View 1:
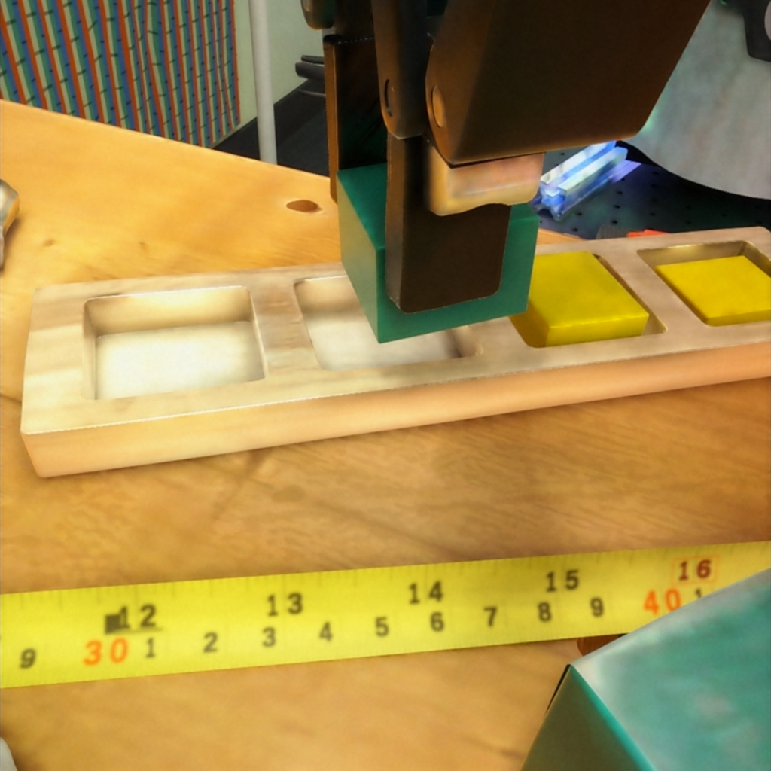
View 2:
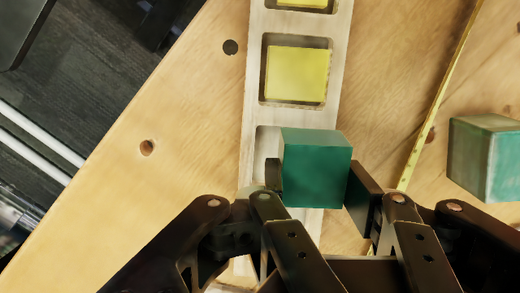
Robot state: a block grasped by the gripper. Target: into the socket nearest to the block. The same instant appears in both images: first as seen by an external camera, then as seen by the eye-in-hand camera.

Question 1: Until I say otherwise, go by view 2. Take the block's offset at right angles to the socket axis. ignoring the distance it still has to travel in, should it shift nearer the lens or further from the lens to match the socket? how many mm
further from the lens, 2.4 mm
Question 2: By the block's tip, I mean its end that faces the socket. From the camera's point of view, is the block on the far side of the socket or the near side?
The near side
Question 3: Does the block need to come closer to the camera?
No.
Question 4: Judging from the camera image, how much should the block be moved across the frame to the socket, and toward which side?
11.8 mm toward the left
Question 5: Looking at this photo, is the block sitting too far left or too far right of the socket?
It's sitting too far right.
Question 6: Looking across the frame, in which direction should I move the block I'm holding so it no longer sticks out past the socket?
To the left.
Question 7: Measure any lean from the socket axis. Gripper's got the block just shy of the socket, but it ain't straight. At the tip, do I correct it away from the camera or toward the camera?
Away
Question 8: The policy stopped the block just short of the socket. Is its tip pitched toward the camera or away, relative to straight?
Its tip is pitched toward the camera.
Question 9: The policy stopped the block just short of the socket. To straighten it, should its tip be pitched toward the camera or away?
Its tip should be pitched away from the camera.
